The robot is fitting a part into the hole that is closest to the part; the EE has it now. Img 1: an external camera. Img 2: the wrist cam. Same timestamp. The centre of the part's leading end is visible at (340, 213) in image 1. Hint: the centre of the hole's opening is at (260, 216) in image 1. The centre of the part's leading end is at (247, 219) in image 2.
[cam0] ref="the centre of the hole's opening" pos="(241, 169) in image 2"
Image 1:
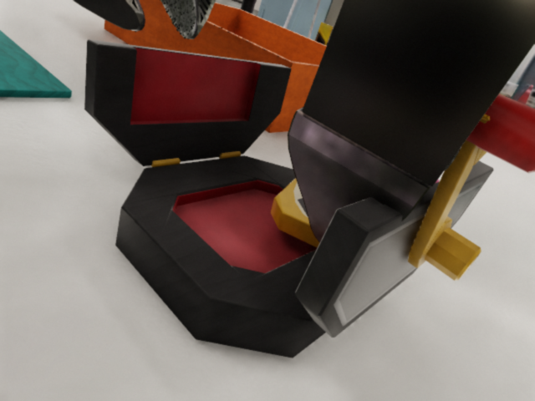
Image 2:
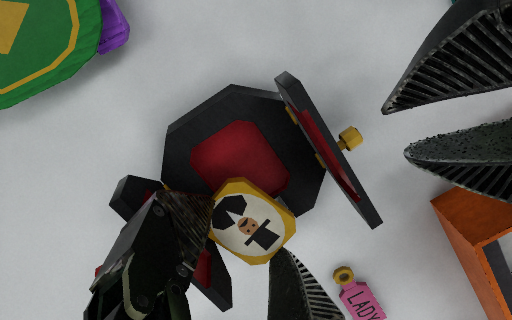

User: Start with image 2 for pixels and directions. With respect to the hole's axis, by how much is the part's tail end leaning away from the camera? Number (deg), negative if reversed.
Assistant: -8
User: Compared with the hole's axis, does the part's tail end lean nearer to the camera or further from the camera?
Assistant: nearer
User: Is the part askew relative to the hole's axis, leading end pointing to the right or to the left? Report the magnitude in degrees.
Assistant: right, 2°
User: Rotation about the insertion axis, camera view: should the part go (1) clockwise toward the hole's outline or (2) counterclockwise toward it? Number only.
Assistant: 1
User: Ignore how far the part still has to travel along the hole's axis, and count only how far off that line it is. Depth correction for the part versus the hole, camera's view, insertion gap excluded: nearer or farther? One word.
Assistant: nearer
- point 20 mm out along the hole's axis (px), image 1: (279, 163)
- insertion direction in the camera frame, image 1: [-0.30, 0.83, 0.47]
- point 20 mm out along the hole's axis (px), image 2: (244, 189)
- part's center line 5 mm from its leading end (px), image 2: (247, 223)
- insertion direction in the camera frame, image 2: [-0.12, -0.46, 0.88]
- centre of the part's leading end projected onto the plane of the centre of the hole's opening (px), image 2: (246, 214)
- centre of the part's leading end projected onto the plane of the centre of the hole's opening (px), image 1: (335, 223)
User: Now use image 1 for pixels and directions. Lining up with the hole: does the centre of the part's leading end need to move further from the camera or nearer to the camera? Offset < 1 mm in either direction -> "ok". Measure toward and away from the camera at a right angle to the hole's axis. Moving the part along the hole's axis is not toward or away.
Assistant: nearer
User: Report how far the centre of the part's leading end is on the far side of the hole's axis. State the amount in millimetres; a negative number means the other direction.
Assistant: 16
